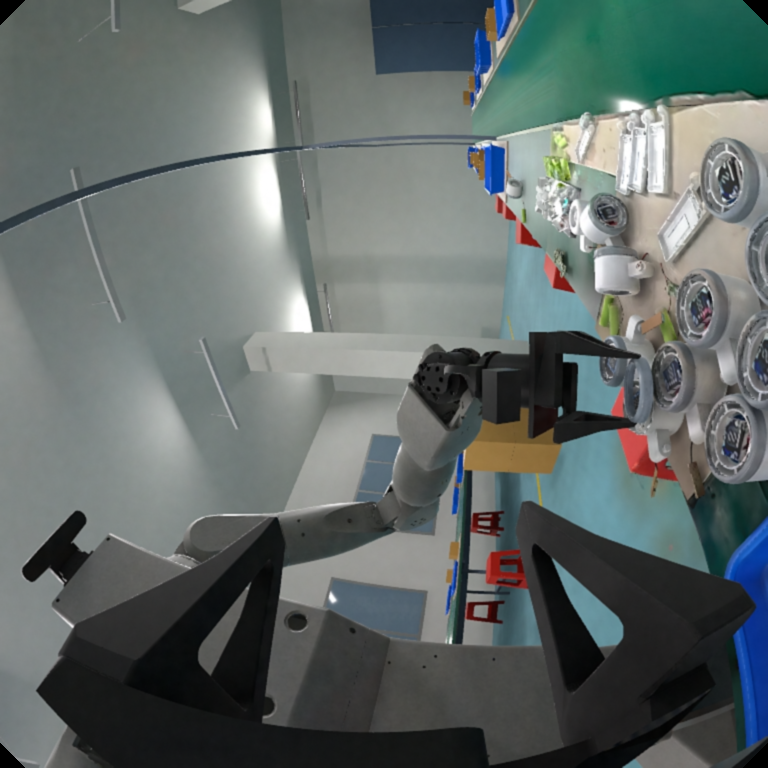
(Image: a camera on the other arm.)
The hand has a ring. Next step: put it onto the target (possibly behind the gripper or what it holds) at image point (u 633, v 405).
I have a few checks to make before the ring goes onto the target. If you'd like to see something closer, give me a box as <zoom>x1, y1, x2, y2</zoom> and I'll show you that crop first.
<zoom>550, 310, 710, 470</zoom>
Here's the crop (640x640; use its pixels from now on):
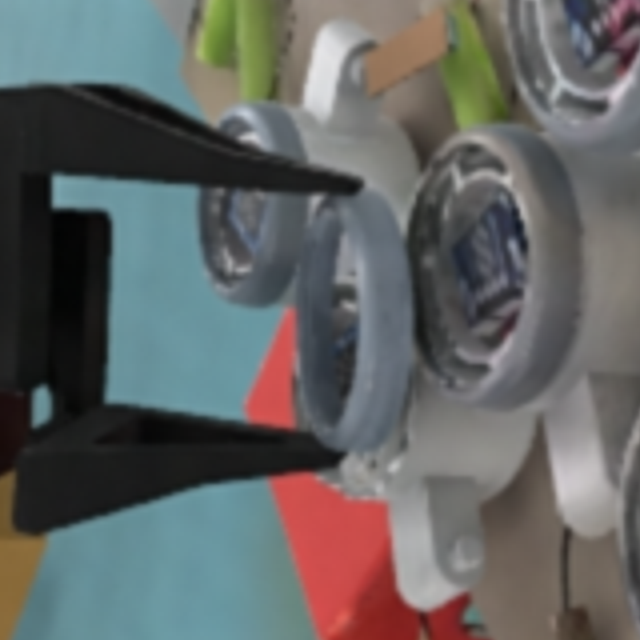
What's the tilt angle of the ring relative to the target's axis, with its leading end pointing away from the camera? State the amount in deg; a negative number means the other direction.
-10.7
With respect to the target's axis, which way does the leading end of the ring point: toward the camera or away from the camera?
toward
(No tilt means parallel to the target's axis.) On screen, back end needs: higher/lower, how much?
Higher, 3.2°
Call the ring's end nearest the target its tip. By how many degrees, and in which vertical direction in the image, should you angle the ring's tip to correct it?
3.2° down
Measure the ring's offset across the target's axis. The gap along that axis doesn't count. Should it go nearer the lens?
No
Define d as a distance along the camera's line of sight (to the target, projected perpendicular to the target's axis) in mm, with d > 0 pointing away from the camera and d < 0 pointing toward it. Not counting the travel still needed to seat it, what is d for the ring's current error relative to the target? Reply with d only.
-29.8
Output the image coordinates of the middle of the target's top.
(335, 381)
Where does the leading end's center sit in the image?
(369, 320)
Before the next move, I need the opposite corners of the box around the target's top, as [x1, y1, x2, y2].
[291, 277, 385, 485]
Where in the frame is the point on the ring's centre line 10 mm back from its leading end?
(330, 321)
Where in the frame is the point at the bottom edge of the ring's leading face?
(367, 453)
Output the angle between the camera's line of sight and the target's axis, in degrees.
60.8°
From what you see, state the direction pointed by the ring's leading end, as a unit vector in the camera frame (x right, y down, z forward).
[0.93, 0.00, -0.36]
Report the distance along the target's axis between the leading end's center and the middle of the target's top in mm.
8.1 mm
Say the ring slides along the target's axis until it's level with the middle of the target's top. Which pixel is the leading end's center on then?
(397, 322)
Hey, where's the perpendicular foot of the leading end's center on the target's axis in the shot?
(308, 380)
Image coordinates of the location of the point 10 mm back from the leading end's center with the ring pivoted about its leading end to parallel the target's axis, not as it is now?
(334, 318)
